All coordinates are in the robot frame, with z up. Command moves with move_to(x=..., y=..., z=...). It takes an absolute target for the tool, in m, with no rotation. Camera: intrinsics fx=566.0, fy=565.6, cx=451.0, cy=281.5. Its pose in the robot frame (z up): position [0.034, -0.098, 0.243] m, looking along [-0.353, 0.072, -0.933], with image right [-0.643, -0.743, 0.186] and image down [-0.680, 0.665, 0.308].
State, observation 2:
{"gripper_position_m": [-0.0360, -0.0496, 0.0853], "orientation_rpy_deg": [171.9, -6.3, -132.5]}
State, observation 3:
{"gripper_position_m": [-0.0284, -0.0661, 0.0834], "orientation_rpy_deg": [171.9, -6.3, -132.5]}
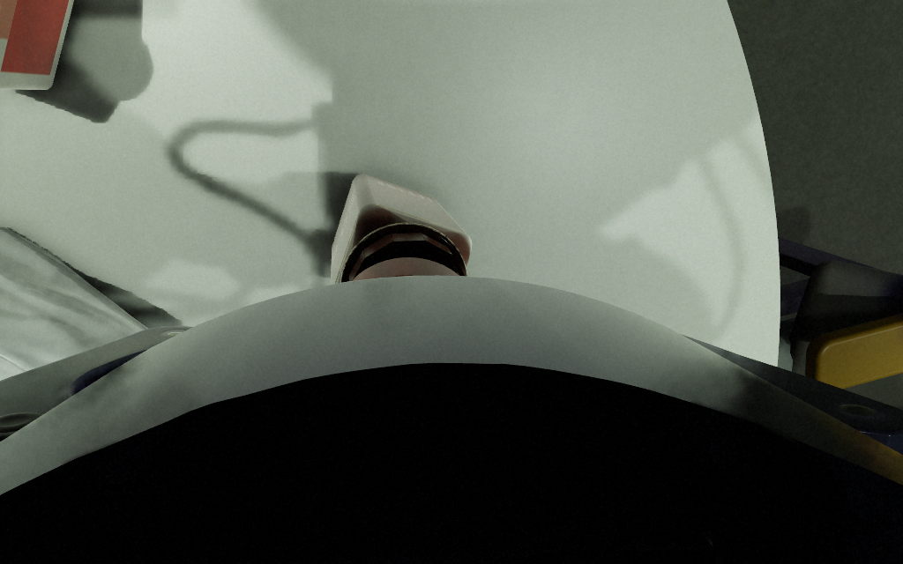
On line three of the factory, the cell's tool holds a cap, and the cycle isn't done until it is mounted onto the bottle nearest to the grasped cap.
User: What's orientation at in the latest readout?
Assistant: [171.9, -6.3, -132.5]
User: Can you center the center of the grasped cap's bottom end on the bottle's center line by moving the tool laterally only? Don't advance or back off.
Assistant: move_to(x=-0.0257, y=-0.0708, z=0.0834)
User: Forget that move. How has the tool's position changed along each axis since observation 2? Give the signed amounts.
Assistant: [0.0076, -0.0165, -0.0019]
